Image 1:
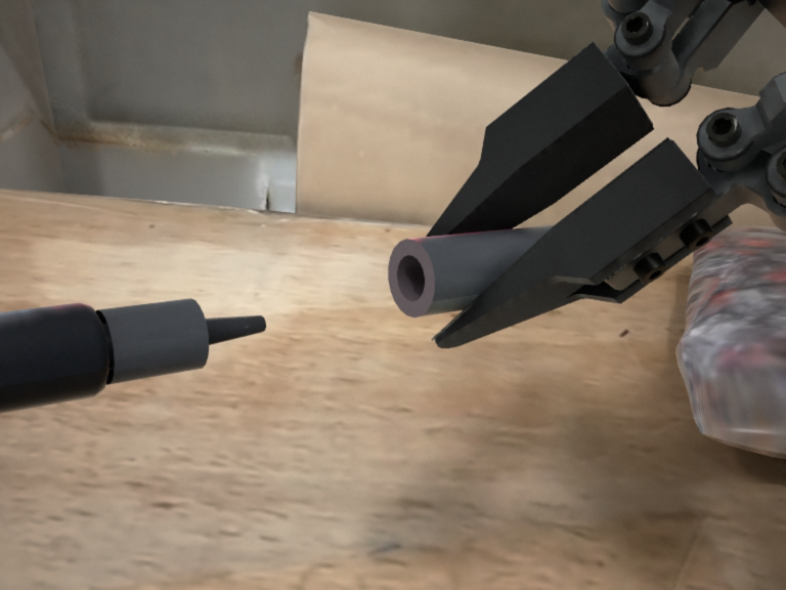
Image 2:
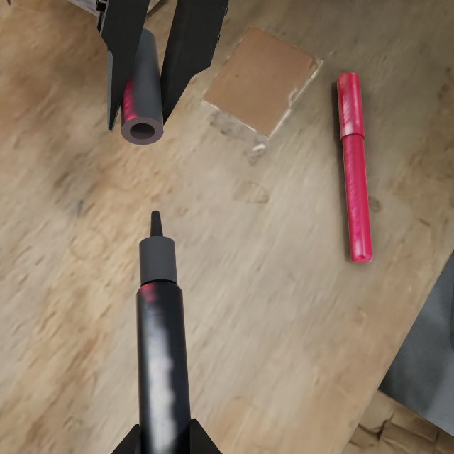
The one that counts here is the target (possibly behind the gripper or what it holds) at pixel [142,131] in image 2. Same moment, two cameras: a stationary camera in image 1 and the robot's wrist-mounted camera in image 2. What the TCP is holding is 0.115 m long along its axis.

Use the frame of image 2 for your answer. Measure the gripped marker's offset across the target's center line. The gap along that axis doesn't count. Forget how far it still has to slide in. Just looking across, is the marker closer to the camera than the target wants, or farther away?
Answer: farther away
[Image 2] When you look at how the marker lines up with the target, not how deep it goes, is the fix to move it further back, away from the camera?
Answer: No
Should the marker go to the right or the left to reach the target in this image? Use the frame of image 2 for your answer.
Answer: The left
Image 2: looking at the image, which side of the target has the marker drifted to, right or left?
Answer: right
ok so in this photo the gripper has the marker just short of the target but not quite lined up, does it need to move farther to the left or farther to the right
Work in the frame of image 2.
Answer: farther to the left
